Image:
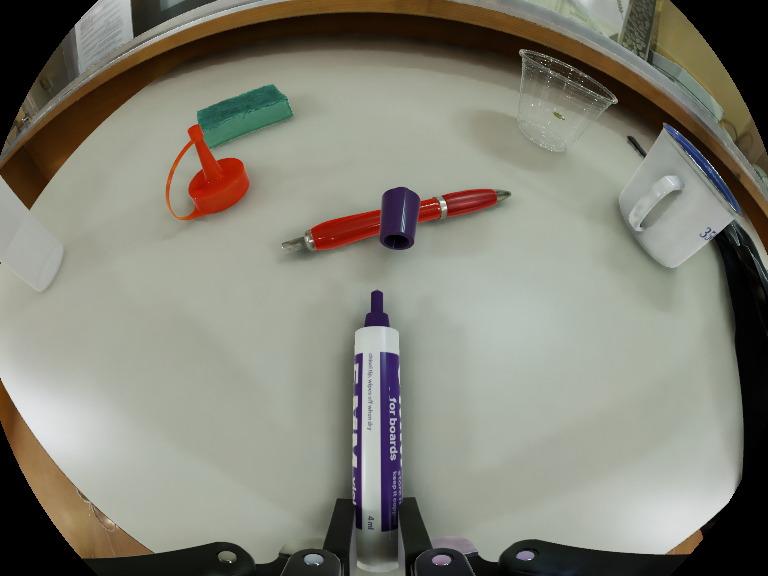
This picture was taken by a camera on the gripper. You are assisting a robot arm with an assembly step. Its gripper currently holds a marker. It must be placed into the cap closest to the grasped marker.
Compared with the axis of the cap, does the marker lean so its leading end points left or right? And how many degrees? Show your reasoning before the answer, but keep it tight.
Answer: Leading end at (377, 289)
50 mm back along its center line: (377, 413)
If it were straight, that would be at (361, 411)
The difference has a component of 15.8 px right
At about 2.72 px/mm, that's 15.8 / 2.72 = 5.8 mm
Its rear end leans asin(5.8 / 50) = 7° that way, so its leading end points left
=> 7 degrees left

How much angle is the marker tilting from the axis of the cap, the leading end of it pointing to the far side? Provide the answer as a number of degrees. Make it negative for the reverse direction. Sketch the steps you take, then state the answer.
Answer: If it were straight, the marker would be seen about 69° from end-on
It's seen about 63° from end-on
Its rear end leans 69 - 63 = 6° to the near side, so its leading end points to the far side
=> 6

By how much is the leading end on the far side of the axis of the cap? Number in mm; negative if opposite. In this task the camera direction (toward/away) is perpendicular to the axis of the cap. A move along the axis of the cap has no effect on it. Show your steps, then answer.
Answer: Leading end at (377, 289), cap at (396, 241)
Gap along the axis ≈ 22.0 mm
Pushed straight in, it lands at (383, 243)
Its miss has a component of 3.9 px to the far side
Scale that way ≈ 1.15 px/mm
Offset = 3.9 / 1.15 = 3.4 mm
=> 3.4
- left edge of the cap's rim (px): (383, 240)
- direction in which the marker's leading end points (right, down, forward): [-0.01, -0.89, 0.46]
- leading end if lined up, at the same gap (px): (391, 287)
